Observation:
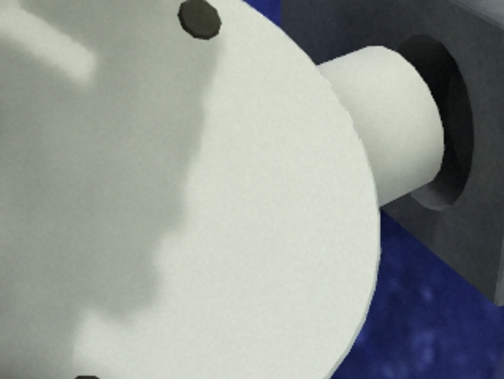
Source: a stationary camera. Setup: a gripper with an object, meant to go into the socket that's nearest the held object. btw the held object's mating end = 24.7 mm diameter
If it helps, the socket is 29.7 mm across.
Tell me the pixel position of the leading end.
[397, 116]
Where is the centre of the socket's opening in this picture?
[426, 124]
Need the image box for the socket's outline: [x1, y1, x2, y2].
[384, 34, 474, 210]
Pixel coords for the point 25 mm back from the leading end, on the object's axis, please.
[278, 168]
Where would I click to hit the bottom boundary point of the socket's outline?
[436, 210]
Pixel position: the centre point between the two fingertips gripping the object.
[131, 264]
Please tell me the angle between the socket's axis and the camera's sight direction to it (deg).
59°
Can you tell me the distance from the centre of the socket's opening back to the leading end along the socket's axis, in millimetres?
5 mm
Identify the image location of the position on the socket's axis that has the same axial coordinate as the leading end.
[401, 126]
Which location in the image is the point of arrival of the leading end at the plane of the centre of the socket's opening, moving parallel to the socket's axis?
[422, 114]
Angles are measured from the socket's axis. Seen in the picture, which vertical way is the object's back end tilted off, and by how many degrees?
Down, 14°
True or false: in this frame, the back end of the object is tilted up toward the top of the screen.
False
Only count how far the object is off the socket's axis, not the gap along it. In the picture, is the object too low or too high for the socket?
It's too high in the picture.
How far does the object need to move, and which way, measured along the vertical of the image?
2 mm toward the bottom
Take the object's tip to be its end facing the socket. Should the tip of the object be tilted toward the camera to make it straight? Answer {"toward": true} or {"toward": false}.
{"toward": true}
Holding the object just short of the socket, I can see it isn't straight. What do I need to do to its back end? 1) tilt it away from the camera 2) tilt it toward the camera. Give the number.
1
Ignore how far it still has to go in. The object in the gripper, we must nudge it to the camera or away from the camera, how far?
To the camera, 1 mm.
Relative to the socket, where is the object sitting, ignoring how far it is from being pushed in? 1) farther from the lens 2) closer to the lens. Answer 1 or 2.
1
